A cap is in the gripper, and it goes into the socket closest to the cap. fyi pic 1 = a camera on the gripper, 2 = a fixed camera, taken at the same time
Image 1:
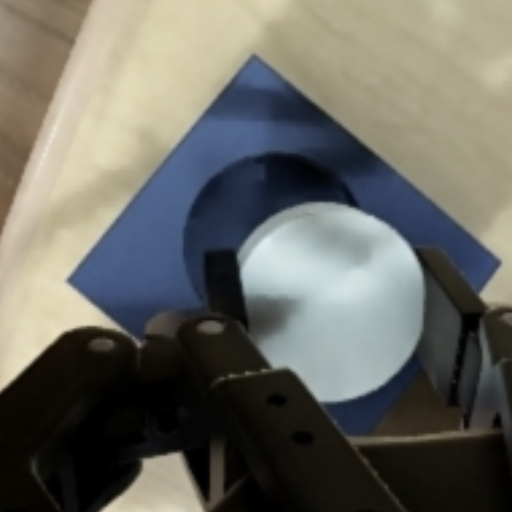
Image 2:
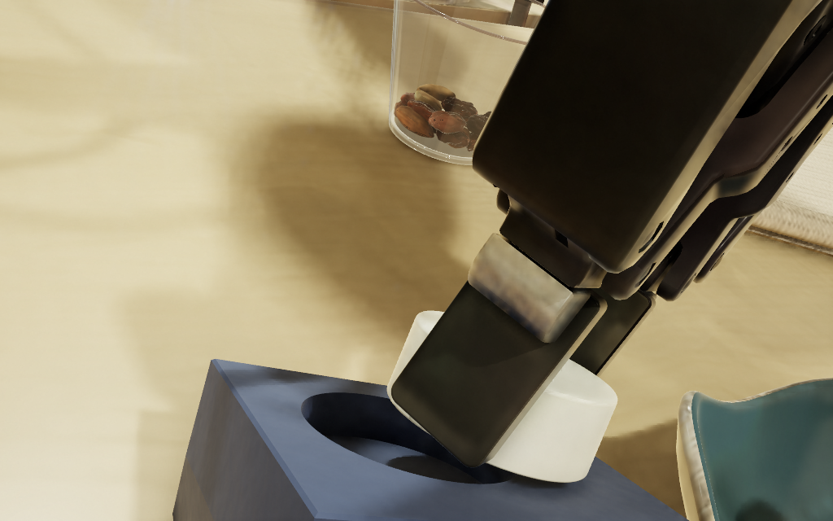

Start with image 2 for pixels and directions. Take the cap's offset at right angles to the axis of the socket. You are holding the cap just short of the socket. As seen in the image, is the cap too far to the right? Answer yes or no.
Yes
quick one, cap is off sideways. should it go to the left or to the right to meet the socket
to the left
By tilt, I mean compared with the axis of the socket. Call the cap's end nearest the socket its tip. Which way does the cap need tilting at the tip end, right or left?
Right
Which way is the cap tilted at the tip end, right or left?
Left
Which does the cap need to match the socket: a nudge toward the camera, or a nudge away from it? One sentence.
It needs a nudge toward the camera.
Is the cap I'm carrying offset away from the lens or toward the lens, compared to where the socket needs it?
It's offset away from the lens.
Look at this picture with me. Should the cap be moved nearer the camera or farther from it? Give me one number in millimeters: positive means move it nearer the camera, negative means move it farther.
+5.7 mm
